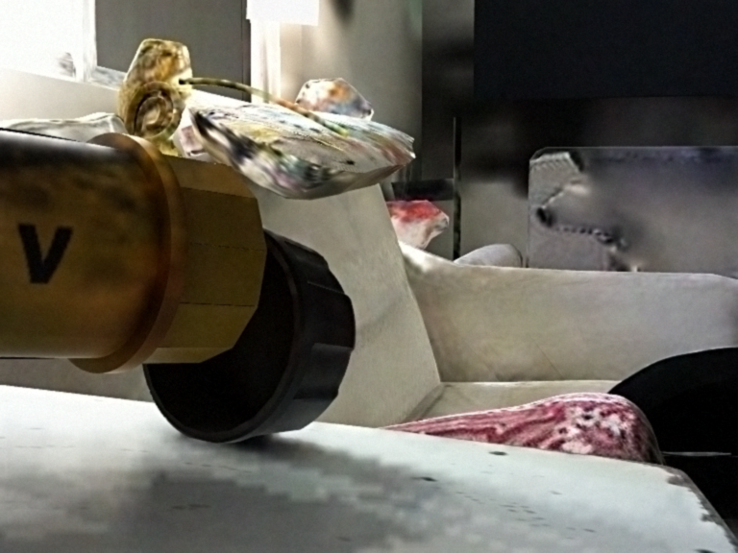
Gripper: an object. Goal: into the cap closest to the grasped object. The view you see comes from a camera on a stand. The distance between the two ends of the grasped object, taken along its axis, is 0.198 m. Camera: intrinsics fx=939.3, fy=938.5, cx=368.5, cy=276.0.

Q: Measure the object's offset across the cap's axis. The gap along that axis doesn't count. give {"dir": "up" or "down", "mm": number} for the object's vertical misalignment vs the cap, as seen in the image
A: {"dir": "up", "mm": 15.1}

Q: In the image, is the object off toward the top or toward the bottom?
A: Top

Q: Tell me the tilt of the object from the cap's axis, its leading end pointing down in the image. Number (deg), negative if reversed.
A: -6

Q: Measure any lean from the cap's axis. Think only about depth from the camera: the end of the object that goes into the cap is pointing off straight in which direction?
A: Toward the camera

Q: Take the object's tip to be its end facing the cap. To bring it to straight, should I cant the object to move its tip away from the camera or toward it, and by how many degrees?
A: Tip away from the camera, 7°

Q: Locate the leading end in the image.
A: [200, 260]

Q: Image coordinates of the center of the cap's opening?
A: [215, 329]

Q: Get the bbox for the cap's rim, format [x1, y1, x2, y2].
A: [145, 230, 294, 432]

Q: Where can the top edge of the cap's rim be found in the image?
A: [233, 229]

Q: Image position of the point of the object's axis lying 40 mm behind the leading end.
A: [36, 247]

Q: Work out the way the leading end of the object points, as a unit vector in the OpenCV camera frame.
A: [0.67, 0.06, 0.74]

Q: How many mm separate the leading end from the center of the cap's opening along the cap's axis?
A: 7.7 mm

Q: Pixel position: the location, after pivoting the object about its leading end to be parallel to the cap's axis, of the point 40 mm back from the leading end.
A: [52, 229]

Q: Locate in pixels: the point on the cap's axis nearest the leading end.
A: [191, 326]
